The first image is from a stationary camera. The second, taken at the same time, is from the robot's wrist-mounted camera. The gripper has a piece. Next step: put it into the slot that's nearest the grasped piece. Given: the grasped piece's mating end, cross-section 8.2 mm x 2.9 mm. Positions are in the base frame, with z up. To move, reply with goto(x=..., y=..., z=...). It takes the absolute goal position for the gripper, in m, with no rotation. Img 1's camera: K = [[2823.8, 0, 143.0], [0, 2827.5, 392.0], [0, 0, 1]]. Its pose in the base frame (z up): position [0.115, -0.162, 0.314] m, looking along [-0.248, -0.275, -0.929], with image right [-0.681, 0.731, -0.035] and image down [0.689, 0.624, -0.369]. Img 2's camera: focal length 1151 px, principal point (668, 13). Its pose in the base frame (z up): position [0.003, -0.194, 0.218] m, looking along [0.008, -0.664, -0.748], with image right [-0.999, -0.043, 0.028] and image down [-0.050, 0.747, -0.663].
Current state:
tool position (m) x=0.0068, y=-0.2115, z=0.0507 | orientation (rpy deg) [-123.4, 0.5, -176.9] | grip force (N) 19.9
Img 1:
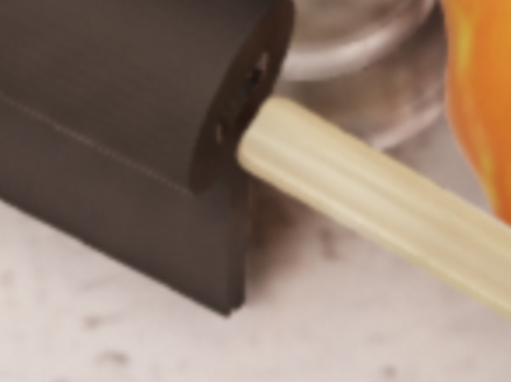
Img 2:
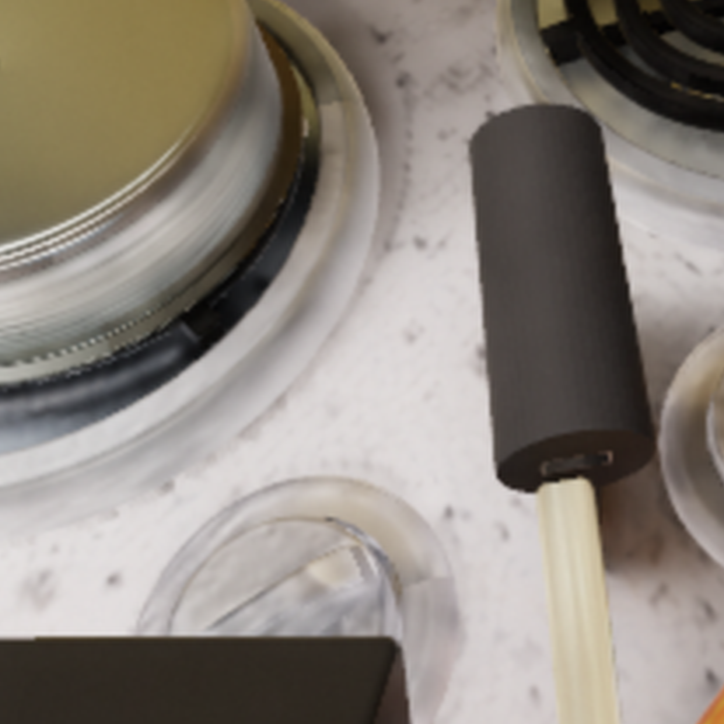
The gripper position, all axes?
x=0.0068, y=-0.2115, z=0.0507

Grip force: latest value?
19.9 N
